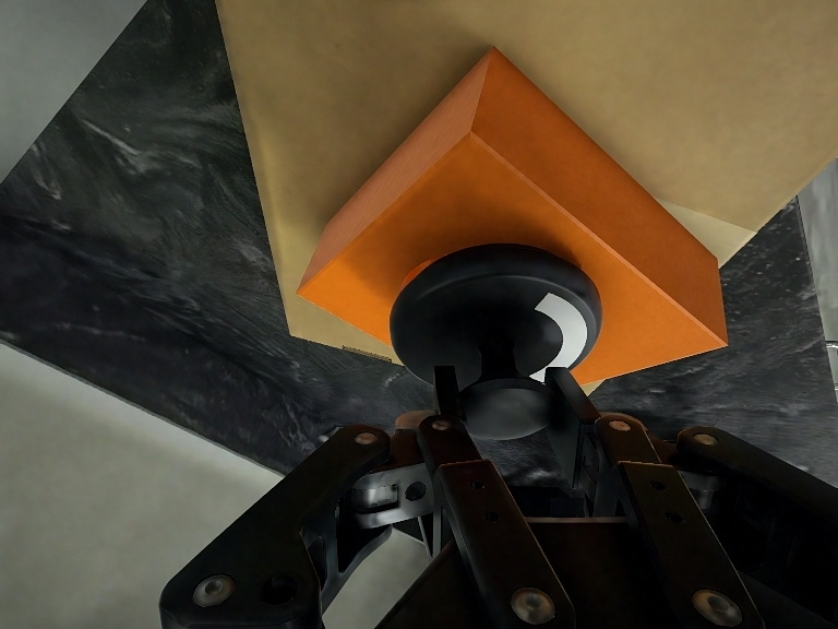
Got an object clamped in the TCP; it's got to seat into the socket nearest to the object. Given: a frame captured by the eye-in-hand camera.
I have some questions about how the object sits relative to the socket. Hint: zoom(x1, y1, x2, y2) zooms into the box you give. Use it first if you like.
zoom(350, 110, 790, 550)
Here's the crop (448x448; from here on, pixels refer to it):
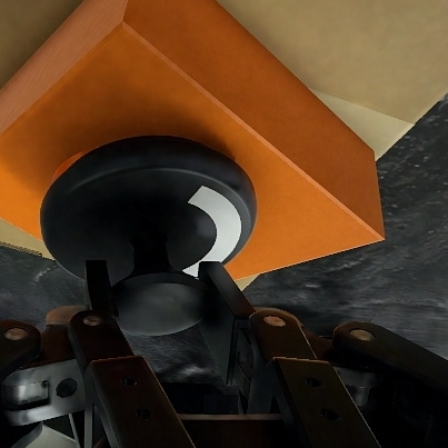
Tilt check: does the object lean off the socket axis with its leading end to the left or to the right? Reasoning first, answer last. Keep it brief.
Leading end at [144, 204]
30 mm back along its center line: [152, 273]
If it were straight, that would be at [130, 276]
The difference has a component of 20.8 px to the right
At about 3.05 px/mm, that's 20.8 / 3.05 = 6.8 mm
Its rear end leans asin(6.8 / 30) = 13° that way, so its leading end points to the left
Answer: Left
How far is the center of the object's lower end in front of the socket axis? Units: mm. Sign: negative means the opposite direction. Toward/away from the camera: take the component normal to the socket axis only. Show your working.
Leading end at [144, 204], socket at [141, 207]
Gap along the axis ≈ 10.6 mm
Pushed straight in, it lands at [148, 181]
Its miss has a component of 26.8 px toward the viewer
Scale that way ≈ 1.48 px/mm
Offset = 26.8 / 1.48 = 18.1 mm
Answer: 18.1
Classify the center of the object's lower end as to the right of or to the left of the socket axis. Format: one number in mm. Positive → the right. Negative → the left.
0.8
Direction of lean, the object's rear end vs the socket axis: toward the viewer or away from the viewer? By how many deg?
Toward, 7 deg
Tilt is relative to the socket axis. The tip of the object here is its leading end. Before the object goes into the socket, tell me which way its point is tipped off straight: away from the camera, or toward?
Away
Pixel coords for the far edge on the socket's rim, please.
[133, 252]
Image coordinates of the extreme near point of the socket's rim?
[152, 146]
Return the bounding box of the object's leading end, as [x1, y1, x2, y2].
[52, 135, 238, 256]
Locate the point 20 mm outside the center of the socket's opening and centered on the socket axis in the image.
[133, 249]
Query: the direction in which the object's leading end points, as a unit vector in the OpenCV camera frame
[0.00, -0.76, 0.64]
